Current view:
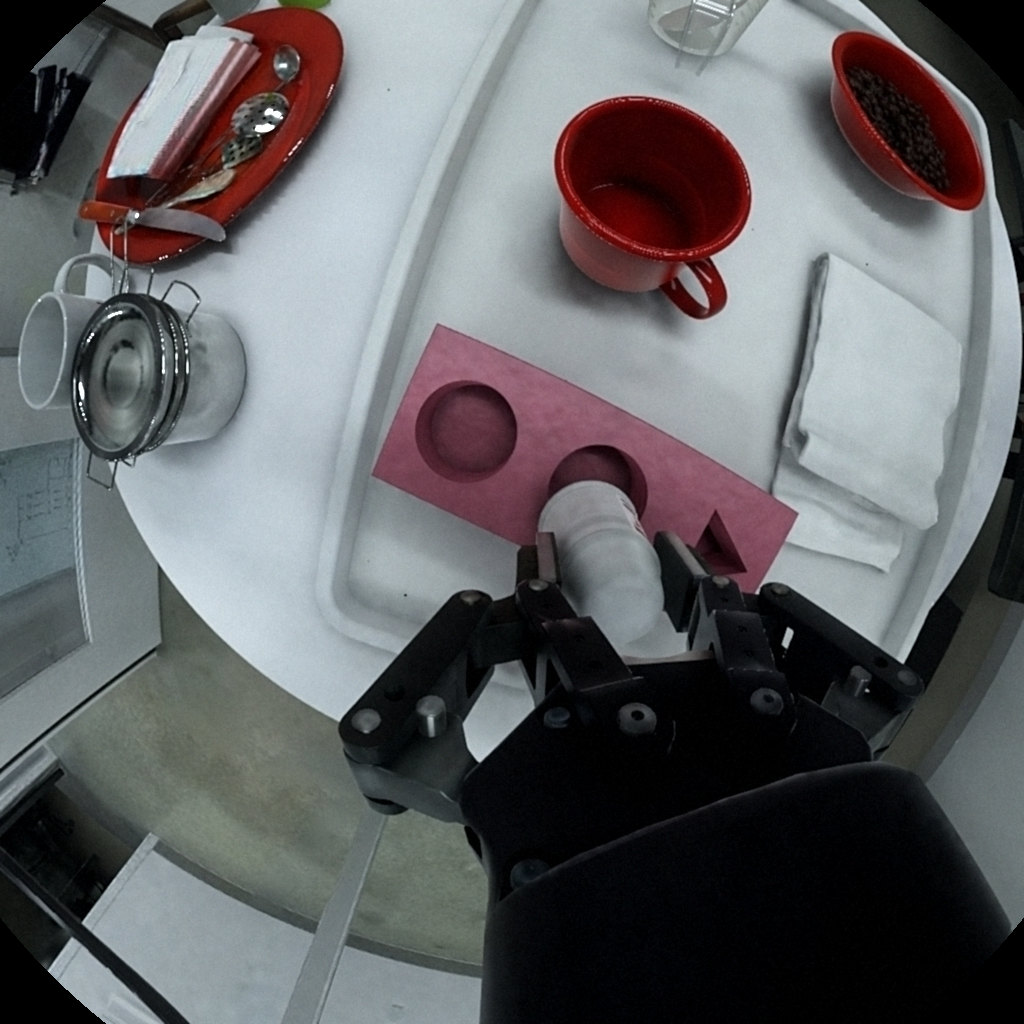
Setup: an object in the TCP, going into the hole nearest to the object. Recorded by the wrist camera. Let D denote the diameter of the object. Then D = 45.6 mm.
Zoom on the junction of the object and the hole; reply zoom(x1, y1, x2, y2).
zoom(390, 330, 710, 650)
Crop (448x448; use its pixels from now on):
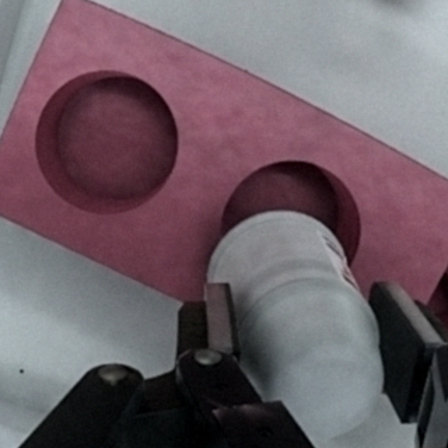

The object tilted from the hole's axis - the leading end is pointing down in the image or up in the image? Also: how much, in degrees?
up, 6.3 degrees

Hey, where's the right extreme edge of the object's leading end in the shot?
(345, 277)

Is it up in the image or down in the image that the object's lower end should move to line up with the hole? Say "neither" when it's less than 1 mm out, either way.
up

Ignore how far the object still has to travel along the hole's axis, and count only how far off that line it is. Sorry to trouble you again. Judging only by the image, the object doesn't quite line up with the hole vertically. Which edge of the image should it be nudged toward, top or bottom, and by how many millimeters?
Top, 13 mm

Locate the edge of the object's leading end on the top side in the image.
(281, 210)

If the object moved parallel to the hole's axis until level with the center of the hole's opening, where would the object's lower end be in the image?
(273, 270)

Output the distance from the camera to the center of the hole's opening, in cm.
21.3 cm

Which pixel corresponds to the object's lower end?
(277, 278)

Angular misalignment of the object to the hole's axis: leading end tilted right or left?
left

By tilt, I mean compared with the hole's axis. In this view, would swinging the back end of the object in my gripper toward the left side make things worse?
No

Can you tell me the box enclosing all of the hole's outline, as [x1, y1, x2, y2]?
[220, 160, 360, 300]

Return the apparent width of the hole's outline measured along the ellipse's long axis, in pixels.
142 px

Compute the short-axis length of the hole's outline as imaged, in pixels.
138 px

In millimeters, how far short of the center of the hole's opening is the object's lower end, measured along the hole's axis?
Hard to tell when looking along the axis: about 0 to 18 mm. A side view would help.

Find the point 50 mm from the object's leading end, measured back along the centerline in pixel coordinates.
(307, 350)

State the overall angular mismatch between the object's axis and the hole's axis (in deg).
6.7 degrees
